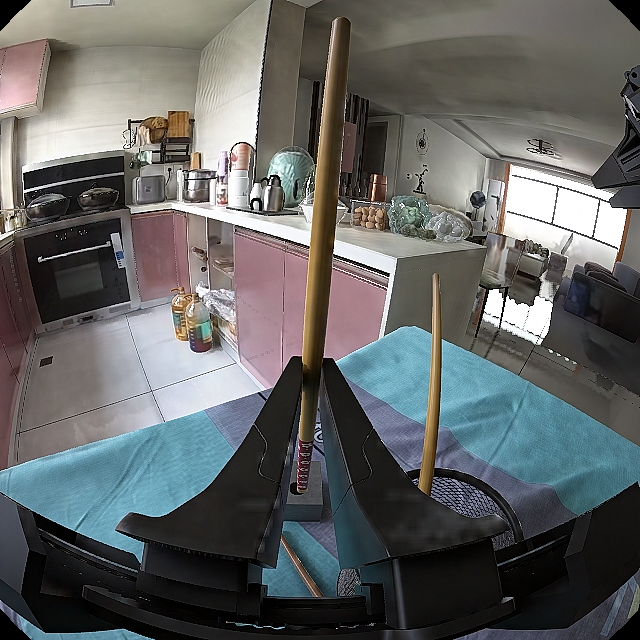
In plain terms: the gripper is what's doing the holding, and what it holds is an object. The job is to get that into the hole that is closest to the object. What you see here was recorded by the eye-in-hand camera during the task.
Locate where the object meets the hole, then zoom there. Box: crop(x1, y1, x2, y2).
crop(240, 440, 340, 540)
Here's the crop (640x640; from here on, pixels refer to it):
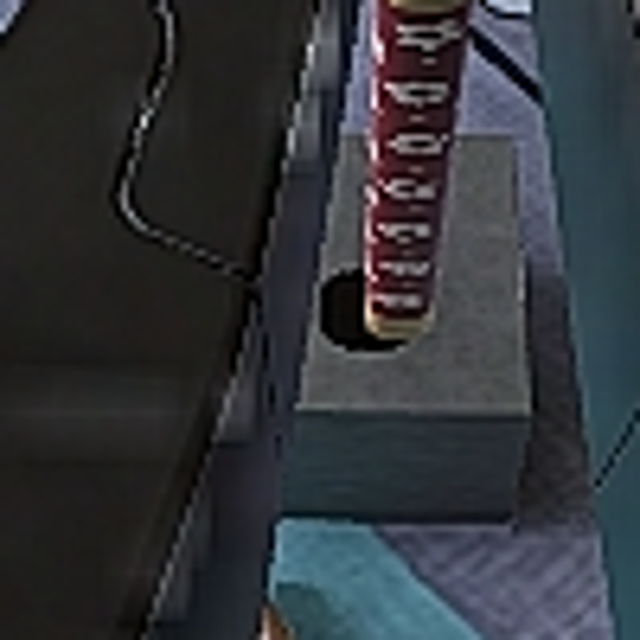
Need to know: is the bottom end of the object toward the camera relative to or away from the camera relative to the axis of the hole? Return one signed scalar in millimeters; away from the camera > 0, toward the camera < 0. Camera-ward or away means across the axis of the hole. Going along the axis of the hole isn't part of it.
-5.3
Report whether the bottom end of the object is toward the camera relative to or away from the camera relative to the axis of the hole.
Toward
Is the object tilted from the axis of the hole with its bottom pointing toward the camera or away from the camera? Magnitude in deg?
Away, 12 deg
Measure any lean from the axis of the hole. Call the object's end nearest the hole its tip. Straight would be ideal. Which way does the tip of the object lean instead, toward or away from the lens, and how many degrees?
Away from the lens, 12°
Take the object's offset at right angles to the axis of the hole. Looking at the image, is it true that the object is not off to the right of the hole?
No
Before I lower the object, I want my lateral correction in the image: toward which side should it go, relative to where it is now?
The left.
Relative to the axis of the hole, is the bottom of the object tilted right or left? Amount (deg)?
0 deg
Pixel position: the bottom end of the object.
(399, 312)
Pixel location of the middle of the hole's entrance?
(367, 310)
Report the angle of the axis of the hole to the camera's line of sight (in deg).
31 deg
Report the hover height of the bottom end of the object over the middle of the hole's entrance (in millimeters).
8.9 mm
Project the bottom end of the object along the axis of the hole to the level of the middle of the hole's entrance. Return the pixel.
(396, 349)
